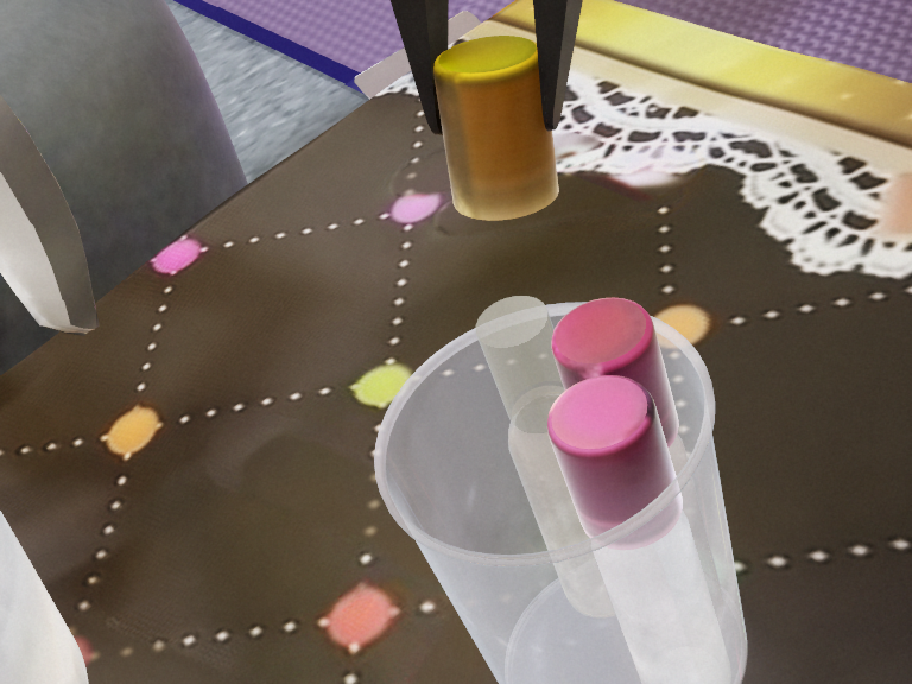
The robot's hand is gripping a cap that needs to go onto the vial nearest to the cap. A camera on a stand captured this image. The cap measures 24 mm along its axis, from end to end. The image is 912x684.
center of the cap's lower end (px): [506, 195]
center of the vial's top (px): [511, 321]
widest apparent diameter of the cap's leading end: 106 px
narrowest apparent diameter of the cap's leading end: 46 px
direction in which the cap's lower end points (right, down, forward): [0.14, 0.84, 0.52]
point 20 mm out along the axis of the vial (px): [478, 230]
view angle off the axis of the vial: 50°
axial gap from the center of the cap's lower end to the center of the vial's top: 22.1 mm
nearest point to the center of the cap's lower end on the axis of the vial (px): [475, 219]
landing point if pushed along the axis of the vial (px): [540, 297]
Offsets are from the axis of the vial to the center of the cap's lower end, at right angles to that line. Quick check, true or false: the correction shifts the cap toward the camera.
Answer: True
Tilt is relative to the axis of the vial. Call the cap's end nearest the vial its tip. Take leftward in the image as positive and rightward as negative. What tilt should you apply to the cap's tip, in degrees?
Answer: -10°
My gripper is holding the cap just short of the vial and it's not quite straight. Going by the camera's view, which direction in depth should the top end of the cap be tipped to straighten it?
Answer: Toward the camera
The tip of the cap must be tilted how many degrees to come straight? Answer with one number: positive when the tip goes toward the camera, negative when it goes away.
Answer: -9°
